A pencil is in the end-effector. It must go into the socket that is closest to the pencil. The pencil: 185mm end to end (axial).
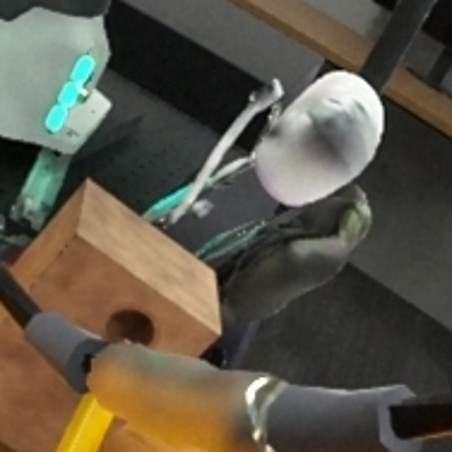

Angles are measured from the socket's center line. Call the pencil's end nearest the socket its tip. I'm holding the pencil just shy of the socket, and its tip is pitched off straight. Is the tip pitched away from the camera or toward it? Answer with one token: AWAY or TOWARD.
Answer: TOWARD

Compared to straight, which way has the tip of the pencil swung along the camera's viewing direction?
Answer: Toward the camera

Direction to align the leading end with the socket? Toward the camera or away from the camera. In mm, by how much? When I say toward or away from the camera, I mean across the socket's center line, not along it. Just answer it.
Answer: Toward, 4 mm

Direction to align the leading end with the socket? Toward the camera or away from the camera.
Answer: Toward

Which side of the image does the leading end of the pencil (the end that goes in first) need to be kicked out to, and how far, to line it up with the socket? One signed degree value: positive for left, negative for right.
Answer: 15°
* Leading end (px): [125, 344]
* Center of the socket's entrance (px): [130, 330]
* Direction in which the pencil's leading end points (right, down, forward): [0.32, -0.55, 0.77]
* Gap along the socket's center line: 1 mm
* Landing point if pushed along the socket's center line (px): [126, 341]
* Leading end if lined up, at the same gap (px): [130, 332]
